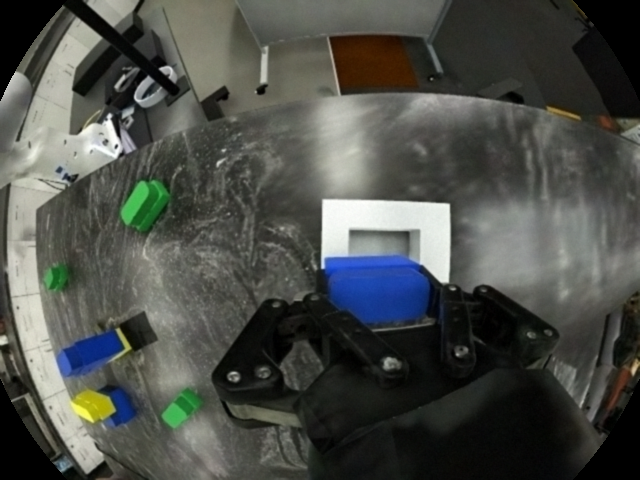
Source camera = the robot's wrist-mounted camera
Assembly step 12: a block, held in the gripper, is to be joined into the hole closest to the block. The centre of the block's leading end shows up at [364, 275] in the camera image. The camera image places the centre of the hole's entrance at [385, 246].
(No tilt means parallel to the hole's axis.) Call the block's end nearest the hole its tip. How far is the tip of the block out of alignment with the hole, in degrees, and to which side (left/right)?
5 degrees, left
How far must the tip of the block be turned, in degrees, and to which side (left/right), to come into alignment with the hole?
5 degrees, right
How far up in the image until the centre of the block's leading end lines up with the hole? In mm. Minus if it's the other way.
22.7
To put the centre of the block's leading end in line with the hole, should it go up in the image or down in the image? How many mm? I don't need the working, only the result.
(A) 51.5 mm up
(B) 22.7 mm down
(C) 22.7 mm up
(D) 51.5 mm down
C
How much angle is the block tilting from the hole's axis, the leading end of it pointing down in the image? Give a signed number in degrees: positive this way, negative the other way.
-7
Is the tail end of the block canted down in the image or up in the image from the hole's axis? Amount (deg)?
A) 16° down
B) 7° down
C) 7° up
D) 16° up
B
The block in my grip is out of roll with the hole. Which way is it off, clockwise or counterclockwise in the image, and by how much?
Counterclockwise, by 2°.
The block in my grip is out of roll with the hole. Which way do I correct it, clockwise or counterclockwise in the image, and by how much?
Clockwise, by 2°.
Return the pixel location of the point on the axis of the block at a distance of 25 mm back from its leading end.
[370, 284]
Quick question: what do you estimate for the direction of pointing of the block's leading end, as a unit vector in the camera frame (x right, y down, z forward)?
[0.00, -0.10, 1.00]
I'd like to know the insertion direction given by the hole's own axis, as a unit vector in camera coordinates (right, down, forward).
[0.09, 0.02, 1.00]
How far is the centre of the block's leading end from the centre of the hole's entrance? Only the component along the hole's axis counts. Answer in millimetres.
Hard to tell when looking along the axis: roughly 7 to 29 mm. A look from the side would settle it.
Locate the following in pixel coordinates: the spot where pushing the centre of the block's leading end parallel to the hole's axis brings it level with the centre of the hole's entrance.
[362, 273]
